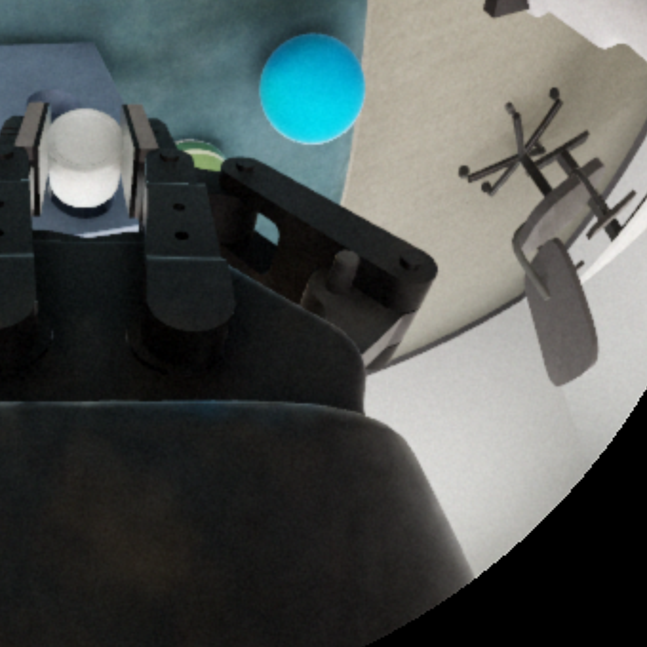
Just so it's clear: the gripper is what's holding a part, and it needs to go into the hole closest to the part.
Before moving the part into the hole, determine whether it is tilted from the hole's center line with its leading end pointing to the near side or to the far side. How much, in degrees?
Far side, 12.3°
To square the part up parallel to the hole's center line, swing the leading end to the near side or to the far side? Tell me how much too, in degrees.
Near side, 12.3°
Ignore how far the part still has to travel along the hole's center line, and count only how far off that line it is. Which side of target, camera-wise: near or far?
Near.
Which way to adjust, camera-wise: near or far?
Far.
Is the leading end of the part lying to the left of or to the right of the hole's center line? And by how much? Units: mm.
Left, 0.5 mm
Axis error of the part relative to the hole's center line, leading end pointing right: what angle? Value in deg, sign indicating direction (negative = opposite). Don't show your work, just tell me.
+5.6
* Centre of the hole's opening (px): (82, 191)
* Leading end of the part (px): (84, 177)
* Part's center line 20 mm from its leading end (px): (84, 146)
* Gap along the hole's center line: 12.5 mm
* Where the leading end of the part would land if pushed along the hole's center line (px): (79, 197)
